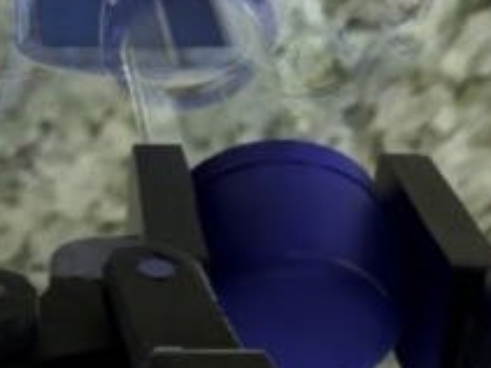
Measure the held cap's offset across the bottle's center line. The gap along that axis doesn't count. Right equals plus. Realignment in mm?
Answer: -4.1 mm

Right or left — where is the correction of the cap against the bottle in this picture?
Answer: Left

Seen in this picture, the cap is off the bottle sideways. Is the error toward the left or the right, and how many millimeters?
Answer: Toward the right, 4.1 mm

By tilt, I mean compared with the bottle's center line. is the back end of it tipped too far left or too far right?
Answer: left

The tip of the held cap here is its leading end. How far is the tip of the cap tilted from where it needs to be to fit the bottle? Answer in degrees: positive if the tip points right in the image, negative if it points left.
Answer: +7°

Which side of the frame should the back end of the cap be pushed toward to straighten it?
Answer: Right
